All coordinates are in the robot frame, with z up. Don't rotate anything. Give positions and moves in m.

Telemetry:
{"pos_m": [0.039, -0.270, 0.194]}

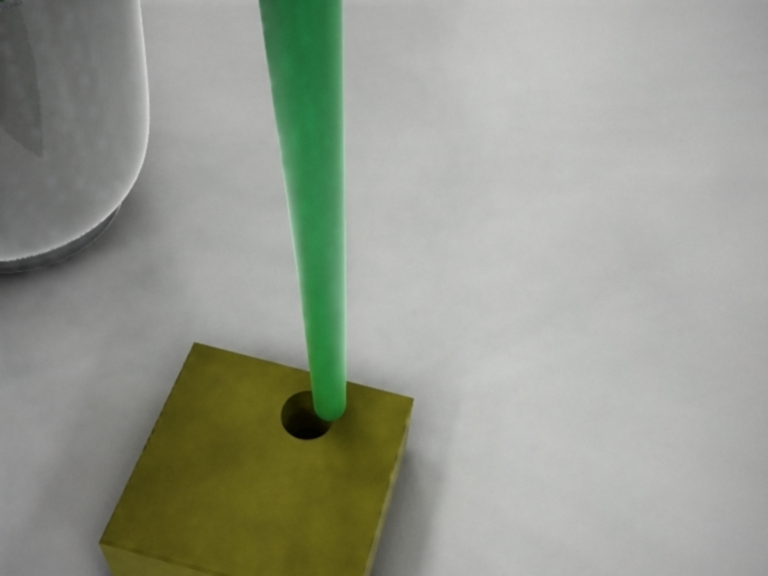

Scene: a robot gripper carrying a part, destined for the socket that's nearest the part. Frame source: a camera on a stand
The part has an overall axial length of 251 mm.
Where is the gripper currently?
[0.039, -0.270, 0.194]
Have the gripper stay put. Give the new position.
[0.039, -0.270, 0.194]
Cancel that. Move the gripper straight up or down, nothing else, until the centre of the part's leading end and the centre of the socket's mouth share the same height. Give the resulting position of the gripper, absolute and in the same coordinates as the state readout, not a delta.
[0.039, -0.270, 0.191]
